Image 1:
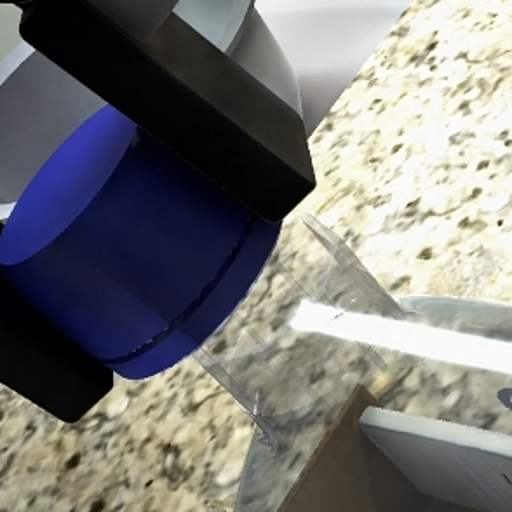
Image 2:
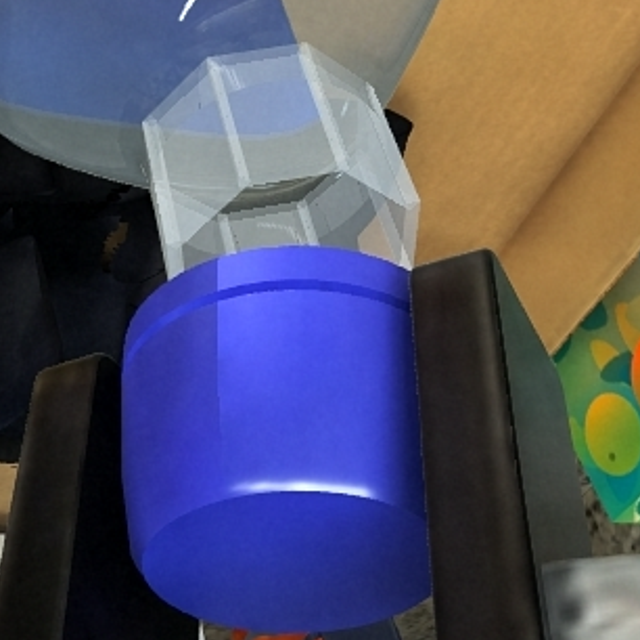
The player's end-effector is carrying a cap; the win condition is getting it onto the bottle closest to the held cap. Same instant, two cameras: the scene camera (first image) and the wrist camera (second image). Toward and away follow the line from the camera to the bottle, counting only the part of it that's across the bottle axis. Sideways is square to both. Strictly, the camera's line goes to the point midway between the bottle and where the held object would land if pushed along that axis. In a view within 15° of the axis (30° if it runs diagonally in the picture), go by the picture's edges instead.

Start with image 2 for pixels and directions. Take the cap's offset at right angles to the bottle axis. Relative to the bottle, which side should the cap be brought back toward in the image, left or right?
Right
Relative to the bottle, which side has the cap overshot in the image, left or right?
Left
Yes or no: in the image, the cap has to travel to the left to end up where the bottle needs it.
No
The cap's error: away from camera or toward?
Away from the camera.
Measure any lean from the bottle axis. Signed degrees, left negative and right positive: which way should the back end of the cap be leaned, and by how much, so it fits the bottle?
+12°
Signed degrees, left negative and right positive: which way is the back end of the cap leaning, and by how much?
-12°
